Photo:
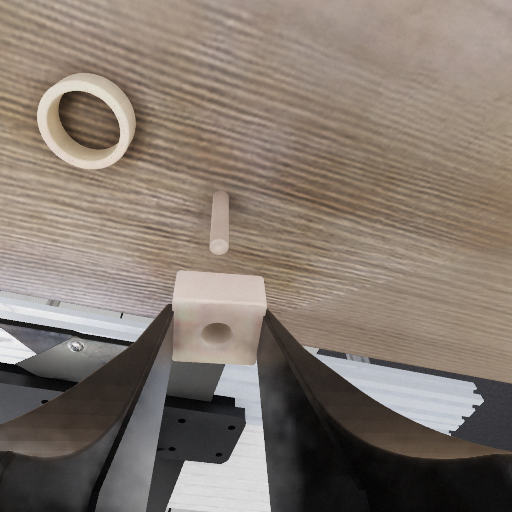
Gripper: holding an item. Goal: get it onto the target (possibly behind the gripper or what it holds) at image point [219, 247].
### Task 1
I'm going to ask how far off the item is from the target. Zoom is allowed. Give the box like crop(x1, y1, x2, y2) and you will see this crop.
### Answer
crop(120, 180, 310, 370)
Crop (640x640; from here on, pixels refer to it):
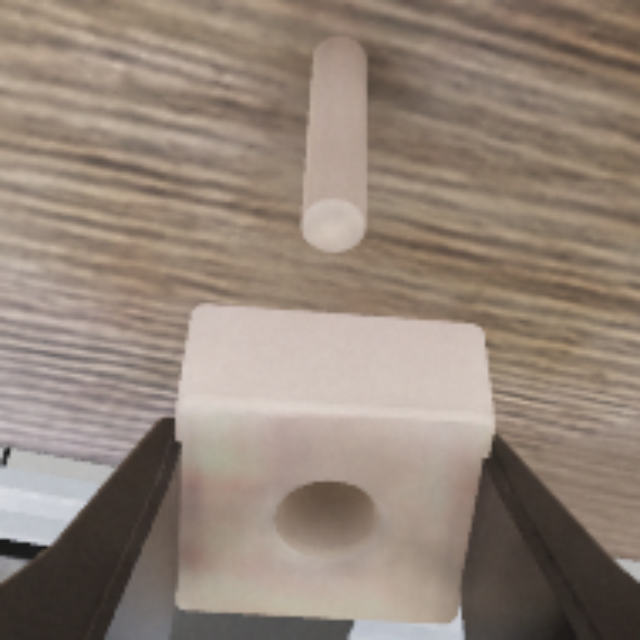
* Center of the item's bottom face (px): (329, 419)
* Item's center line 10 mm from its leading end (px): (327, 483)
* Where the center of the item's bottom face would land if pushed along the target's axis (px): (337, 203)

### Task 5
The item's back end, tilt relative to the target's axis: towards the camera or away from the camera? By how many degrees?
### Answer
1 degree towards

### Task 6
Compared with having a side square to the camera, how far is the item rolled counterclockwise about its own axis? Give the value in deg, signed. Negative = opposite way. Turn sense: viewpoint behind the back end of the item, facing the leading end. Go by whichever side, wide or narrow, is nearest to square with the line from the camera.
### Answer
-4
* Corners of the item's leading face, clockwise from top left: (192, 301), (486, 323), (450, 523), (184, 508)
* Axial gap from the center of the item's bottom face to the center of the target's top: 43.2 mm
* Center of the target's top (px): (333, 227)
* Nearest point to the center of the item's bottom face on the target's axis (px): (324, 445)

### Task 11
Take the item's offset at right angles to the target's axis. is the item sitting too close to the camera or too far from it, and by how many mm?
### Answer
too close to the camera, 3.8 mm
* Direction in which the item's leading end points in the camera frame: [-0.06, -0.56, 0.83]
